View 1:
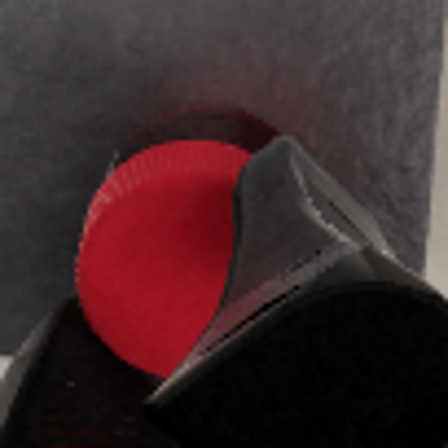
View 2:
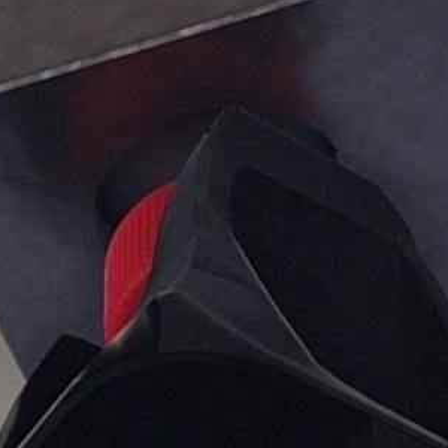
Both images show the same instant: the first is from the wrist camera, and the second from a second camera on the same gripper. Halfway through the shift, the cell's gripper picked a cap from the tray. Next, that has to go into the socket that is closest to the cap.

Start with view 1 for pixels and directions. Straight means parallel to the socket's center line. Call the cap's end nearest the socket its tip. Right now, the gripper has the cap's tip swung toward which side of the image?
Left

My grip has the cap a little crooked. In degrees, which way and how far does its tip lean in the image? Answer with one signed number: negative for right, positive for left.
7°

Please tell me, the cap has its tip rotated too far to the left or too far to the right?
Too far to the left.

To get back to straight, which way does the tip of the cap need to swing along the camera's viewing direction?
Away from the camera
